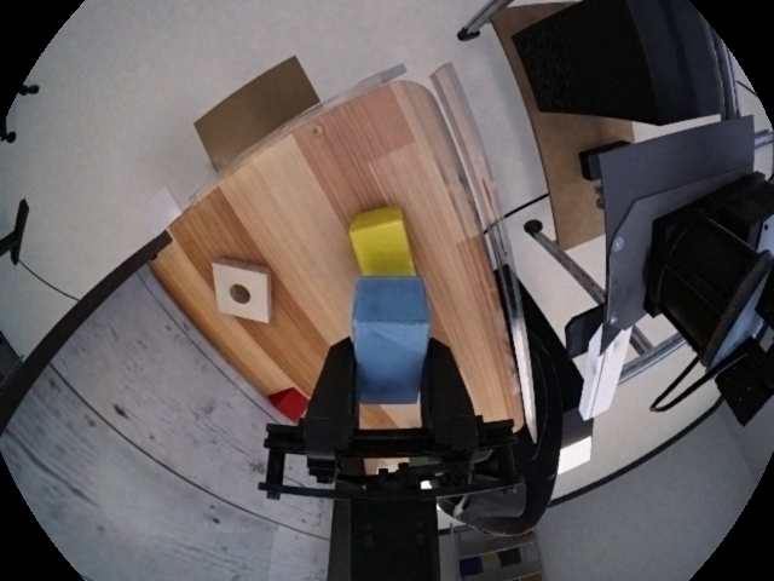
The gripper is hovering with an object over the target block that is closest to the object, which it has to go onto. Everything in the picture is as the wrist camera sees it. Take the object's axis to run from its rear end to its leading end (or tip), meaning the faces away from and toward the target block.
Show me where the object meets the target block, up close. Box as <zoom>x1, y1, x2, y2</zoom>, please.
<zoom>220, 220, 500, 500</zoom>
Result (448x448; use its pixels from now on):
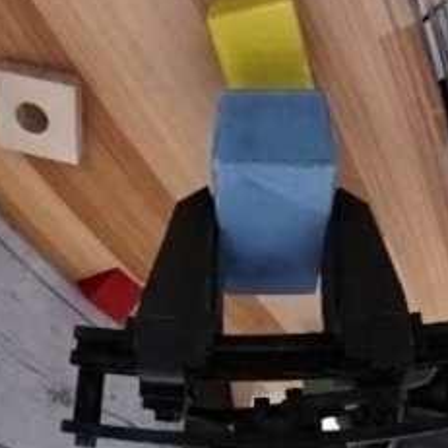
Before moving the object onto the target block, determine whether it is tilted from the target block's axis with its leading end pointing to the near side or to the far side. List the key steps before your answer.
Leading end at (270, 166)
20 mm back along its center line: (272, 216)
If it were straight, that would be at (272, 211)
The difference has a component of 4.6 px to the far side
At about 2.48 px/mm, that's 4.6 / 2.48 = 1.9 mm
Its rear end leans asin(1.9 / 20) = 5° that way, so its leading end points to the near side
Final answer: near side
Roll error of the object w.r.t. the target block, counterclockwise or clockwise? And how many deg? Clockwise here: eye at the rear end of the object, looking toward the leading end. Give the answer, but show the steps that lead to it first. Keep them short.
Across its leading end, its midline runs from (224, 165) to (317, 166)
Matched to the target block, that would run from (226, 174) to (316, 157)
So it's rolled about 14° clockwise
Final answer: clockwise, 14 degrees
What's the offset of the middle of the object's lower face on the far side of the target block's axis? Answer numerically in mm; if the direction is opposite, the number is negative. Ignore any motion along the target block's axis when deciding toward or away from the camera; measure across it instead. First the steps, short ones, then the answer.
Leading end at (270, 166), target block at (270, 87)
Gap along the axis ≈ 27.0 mm
Pushed straight on, it lands at (269, 118)
Its miss has a component of 30.2 px to the far side
Scale that way ≈ 2.41 px/mm
Offset = 30.2 / 2.41 = 12.5 mm
Final answer: 12.5
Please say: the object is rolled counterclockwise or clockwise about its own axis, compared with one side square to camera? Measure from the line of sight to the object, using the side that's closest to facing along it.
clockwise
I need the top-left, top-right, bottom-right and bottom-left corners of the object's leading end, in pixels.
(218, 87), (326, 87), (310, 224), (228, 224)
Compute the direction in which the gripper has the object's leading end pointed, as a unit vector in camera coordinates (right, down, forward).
[-0.01, -0.62, 0.78]
